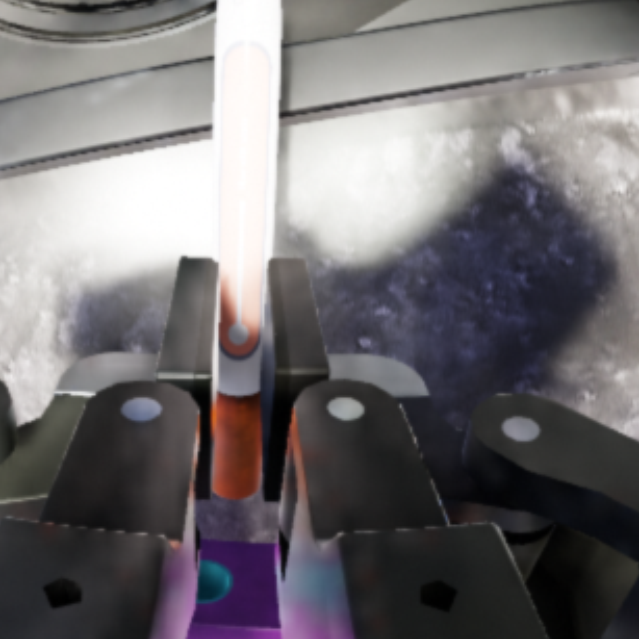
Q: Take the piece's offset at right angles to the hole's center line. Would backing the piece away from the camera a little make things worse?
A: Yes
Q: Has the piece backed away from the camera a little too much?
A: Yes
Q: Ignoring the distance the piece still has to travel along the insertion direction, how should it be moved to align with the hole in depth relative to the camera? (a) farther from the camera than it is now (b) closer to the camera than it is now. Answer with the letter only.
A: b
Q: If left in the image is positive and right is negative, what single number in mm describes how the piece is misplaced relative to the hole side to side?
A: -7.0 mm
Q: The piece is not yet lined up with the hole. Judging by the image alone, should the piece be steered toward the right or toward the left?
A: Toward the left
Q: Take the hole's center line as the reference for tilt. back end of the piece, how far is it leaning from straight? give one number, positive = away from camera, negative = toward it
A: -2°
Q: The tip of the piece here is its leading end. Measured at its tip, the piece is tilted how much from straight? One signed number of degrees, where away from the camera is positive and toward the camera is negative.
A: +2°
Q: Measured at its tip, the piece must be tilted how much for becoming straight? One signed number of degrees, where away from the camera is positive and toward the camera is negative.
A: -2°
